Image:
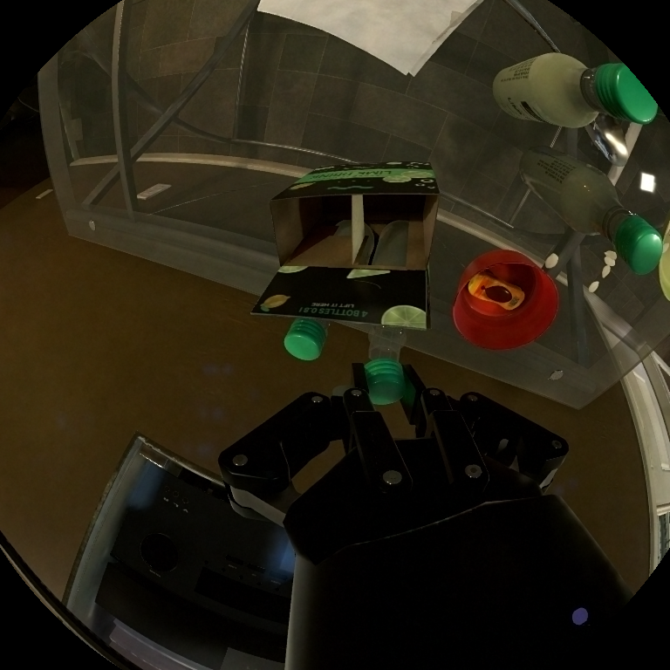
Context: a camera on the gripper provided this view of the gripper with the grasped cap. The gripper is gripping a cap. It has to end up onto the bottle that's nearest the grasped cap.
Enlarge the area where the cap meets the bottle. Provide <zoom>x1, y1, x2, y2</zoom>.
<zoom>320, 330, 420, 430</zoom>
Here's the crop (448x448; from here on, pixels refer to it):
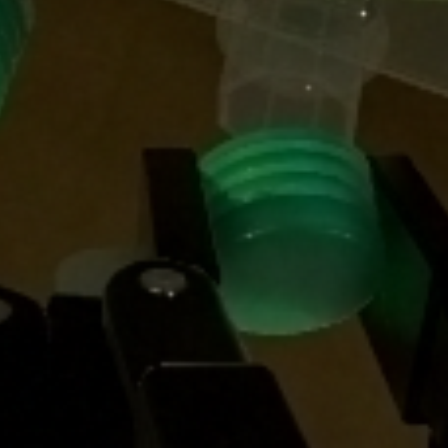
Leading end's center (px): (278,185)
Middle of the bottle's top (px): (286,116)
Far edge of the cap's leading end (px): (268,241)
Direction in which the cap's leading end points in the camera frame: [0.01, -0.69, 0.73]
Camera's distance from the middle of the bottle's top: 17.0 cm

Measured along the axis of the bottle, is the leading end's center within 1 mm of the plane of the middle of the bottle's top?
No
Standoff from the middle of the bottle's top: 9 mm
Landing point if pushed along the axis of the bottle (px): (287,137)

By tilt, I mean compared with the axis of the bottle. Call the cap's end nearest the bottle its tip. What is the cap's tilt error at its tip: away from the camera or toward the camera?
The tip is off by 4° away from the camera.

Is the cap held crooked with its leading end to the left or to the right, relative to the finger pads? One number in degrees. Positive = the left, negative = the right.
1

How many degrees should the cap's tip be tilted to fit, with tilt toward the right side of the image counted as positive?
14°

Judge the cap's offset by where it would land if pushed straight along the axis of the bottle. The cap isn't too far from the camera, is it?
Yes, it is.

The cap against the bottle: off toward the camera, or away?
away
